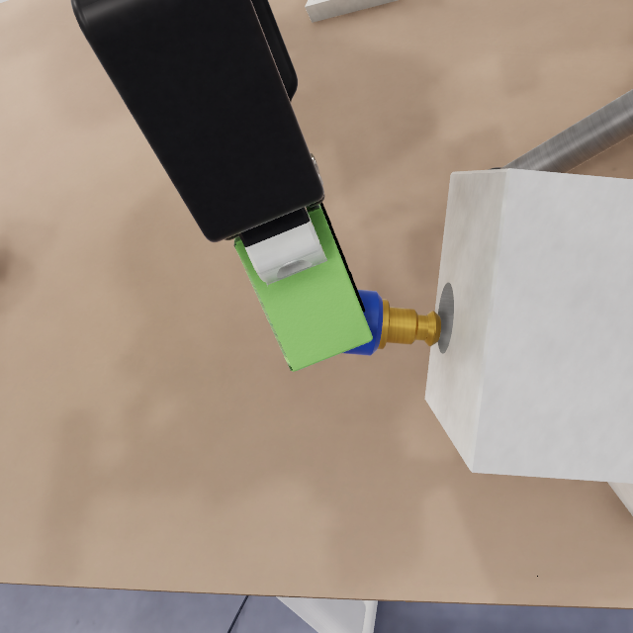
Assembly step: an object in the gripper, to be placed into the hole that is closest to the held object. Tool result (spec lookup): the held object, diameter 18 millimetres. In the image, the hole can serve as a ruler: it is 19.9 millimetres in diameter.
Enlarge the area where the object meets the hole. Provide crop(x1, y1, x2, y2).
crop(310, 250, 470, 410)
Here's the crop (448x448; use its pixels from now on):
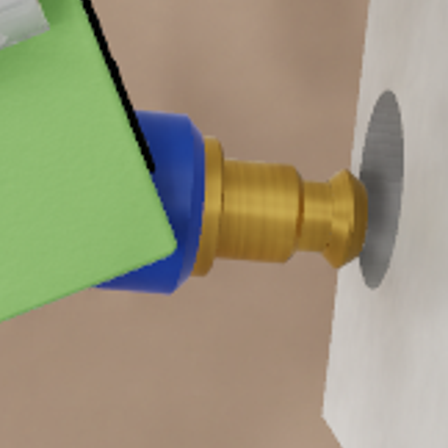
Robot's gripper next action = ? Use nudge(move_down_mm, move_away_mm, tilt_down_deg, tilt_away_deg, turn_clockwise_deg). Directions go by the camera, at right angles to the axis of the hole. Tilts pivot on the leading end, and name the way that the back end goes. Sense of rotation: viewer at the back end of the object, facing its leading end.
nudge(-3.2, -1.1, 1, 1, 0)
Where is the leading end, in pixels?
(359, 220)
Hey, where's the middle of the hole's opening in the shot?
(379, 189)
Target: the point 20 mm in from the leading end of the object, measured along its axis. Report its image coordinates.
(161, 203)
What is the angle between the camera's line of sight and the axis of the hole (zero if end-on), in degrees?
77°
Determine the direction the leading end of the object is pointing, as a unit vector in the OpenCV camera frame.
[0.99, 0.09, 0.08]
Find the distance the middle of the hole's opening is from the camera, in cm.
21.3 cm
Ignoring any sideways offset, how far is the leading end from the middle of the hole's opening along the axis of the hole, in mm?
1.5 mm
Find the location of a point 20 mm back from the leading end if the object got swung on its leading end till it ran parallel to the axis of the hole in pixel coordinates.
(160, 205)
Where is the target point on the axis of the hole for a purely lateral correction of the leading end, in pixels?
(364, 188)
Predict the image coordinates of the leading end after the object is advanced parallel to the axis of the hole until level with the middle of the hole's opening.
(374, 222)
